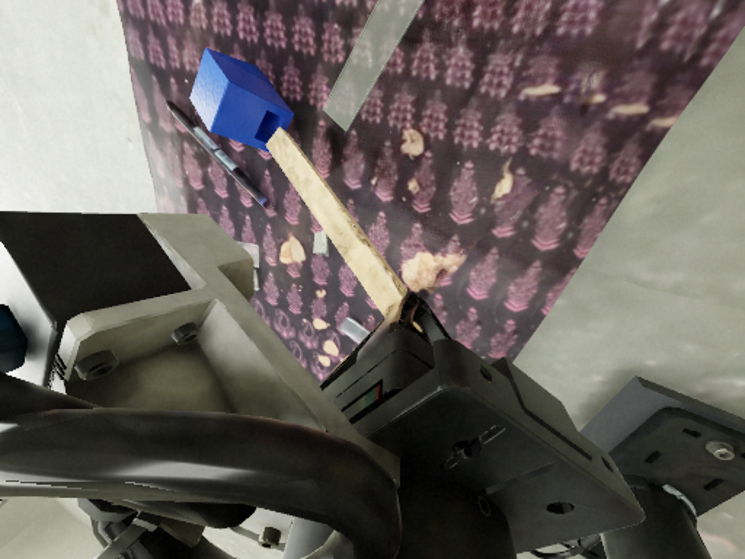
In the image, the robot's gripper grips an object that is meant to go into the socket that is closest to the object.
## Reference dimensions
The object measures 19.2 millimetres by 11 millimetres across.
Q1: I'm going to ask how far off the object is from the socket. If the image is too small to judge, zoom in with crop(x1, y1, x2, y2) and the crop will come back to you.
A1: crop(190, 80, 340, 230)
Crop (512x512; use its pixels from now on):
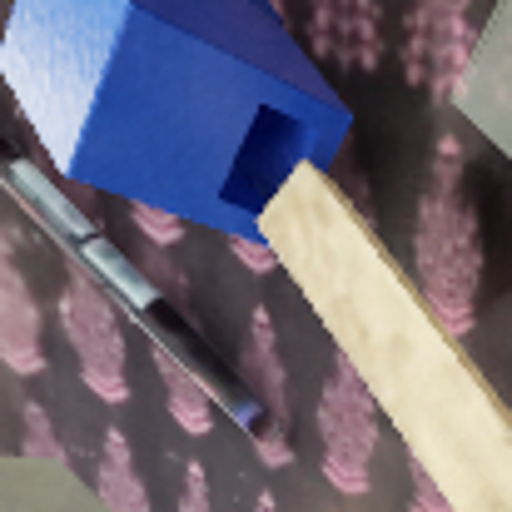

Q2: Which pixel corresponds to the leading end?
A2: (295, 202)

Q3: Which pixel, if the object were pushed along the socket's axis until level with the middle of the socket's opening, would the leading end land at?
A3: (290, 195)

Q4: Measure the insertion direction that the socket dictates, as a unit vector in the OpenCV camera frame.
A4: [-0.54, -0.77, 0.33]

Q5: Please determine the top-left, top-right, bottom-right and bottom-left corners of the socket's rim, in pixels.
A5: (260, 102), (321, 131), (276, 221), (216, 198)

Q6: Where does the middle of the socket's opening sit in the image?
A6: (269, 165)

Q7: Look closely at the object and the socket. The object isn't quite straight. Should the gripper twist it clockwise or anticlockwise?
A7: anticlockwise

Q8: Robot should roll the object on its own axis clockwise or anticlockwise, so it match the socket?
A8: anticlockwise

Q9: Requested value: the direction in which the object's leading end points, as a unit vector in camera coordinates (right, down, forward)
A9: [-0.54, -0.76, 0.36]

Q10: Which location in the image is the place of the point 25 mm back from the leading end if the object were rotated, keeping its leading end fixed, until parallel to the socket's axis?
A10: (341, 267)

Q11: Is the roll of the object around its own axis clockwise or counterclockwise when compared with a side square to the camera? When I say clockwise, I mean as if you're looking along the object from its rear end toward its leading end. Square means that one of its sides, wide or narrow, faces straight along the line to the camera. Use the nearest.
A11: Counterclockwise

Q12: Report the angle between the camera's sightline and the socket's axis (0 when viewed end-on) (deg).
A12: 38

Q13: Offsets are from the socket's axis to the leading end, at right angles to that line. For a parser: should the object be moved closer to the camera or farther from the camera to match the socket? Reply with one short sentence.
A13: It should be moved closer to the camera.

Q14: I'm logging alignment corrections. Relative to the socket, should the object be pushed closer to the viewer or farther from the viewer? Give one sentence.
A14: It should be pushed closer to the viewer.

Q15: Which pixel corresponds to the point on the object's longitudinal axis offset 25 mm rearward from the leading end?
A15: (340, 265)

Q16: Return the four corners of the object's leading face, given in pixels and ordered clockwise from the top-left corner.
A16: (302, 157), (336, 183), (288, 244), (253, 222)
